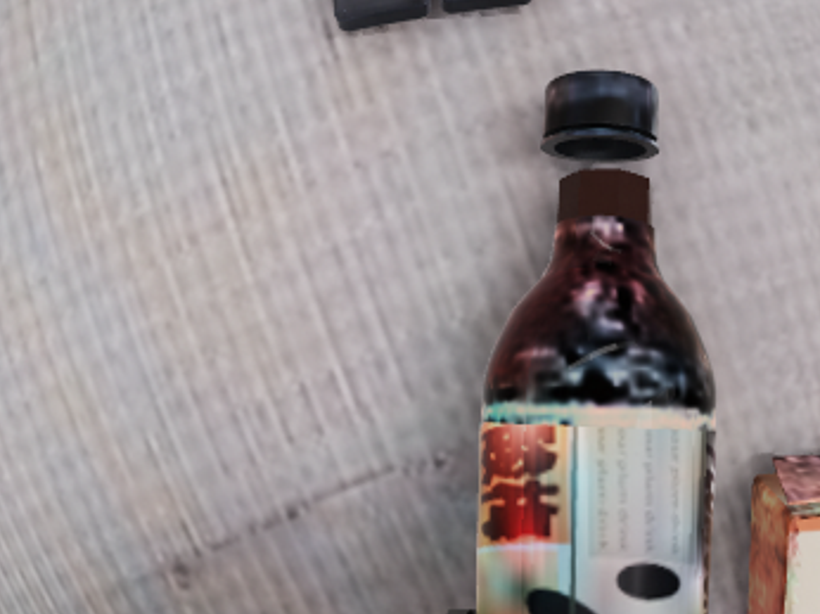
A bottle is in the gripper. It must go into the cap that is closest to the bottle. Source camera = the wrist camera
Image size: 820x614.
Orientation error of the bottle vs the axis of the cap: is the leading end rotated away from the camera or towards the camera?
away
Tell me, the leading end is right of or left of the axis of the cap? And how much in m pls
right, 0.002 m
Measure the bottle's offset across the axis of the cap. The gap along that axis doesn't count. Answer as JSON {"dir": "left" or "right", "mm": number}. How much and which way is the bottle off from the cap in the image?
{"dir": "right", "mm": 2}
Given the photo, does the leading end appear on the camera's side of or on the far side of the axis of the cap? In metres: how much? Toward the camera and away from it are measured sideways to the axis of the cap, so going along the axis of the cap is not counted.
Can't tell exactly from this view: somewhere between 0.000 m and 0.011 m to the far side. I'd look again from closer, or from another side.
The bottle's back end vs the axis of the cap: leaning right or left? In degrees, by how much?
left, 0.2°
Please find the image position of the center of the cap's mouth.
(600, 149)
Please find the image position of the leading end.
(607, 184)
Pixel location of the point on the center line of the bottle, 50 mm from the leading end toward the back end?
(600, 369)
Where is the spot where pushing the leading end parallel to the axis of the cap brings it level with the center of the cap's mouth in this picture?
(608, 152)
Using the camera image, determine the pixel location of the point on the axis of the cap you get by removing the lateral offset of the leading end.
(599, 181)
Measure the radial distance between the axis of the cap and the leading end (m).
0.004 m
